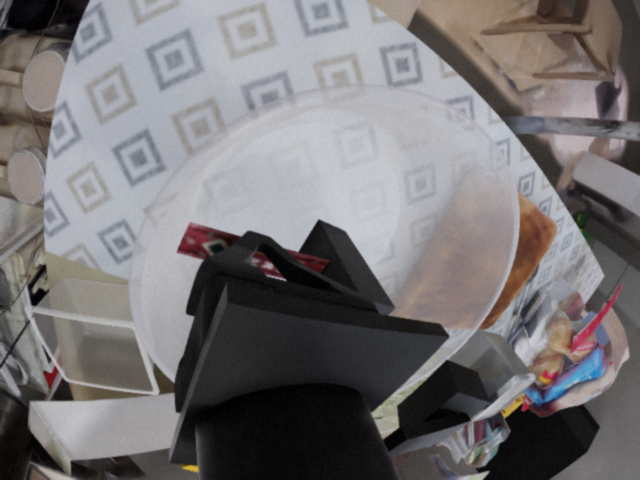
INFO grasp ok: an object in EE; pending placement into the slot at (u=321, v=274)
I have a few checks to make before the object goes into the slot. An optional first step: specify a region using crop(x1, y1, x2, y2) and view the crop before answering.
crop(130, 130, 390, 390)
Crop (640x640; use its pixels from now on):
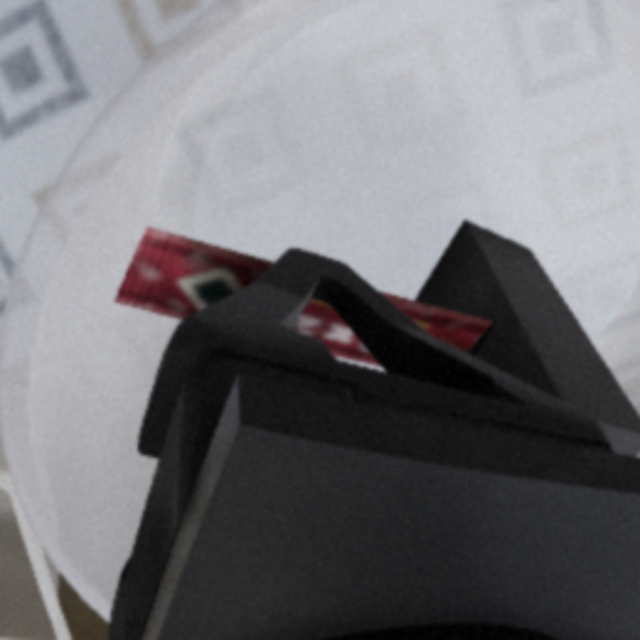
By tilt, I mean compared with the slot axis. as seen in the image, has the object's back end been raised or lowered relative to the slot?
it's been lowered.
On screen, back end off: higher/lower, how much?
Lower, 5°
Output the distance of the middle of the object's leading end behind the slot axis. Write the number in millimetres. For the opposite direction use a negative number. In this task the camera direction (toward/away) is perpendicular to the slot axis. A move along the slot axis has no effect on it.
-10.9
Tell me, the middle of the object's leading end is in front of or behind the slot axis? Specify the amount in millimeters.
In front, 10.9 mm
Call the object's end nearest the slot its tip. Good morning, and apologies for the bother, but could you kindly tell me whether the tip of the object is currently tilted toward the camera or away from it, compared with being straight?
Away
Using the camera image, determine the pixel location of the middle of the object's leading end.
(466, 352)
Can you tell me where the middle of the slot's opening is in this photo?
(471, 355)
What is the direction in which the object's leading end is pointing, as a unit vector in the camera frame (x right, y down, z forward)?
[0.84, 0.25, 0.49]
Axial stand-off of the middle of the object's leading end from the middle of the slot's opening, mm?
8.0 mm
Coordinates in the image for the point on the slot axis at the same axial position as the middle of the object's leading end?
(448, 346)
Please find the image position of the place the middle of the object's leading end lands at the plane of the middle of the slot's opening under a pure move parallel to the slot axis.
(491, 360)
